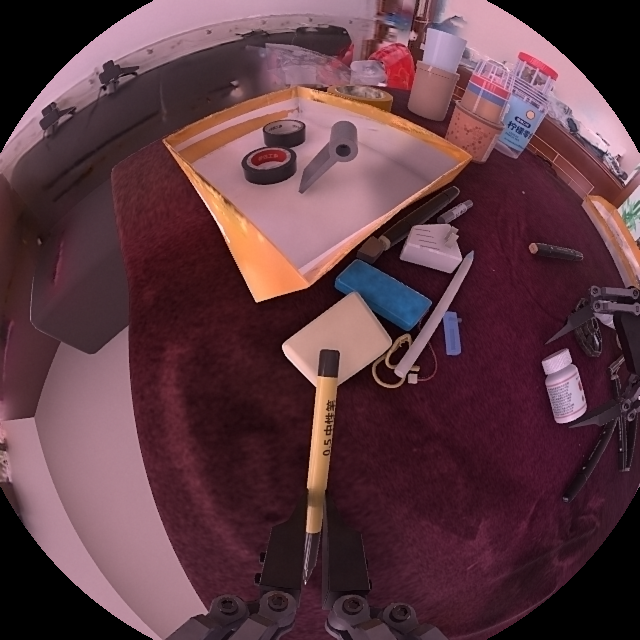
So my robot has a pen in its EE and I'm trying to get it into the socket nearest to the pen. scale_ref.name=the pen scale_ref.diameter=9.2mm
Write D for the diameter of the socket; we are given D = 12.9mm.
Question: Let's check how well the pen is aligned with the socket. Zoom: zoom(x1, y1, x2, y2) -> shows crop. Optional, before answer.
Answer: zoom(140, 130, 510, 500)
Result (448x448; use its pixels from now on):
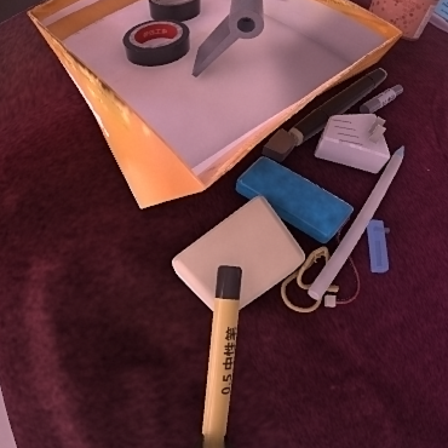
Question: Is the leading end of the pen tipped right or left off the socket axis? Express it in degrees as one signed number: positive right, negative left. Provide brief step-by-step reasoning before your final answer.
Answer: Leading end at (230, 266)
50 mm back along its center line: (217, 394)
If it were straight, that would be at (218, 402)
The difference has a component of 1.3 px left
At about 2.76 px/mm, that's 1.3 / 2.76 = 0.5 mm
Its rear end leans asin(0.5 / 50) = 1° that way, so its leading end points right
=> +1
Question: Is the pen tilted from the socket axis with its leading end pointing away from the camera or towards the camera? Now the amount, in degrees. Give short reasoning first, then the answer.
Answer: If it were straight, the pen would be seen about 74° from end-on
It's seen about 87° from end-on
Its rear end leans 87 - 74 = 13° away from the camera, so its leading end points towards the camera
=> 13° towards
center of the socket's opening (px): (246, 24)
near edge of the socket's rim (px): (246, 17)
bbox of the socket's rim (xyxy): [236, 17, 255, 32]
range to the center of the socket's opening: 22.8 cm
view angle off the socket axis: 28°
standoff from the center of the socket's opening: 170.3 mm
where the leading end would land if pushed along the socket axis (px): (245, 24)
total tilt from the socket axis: 13°
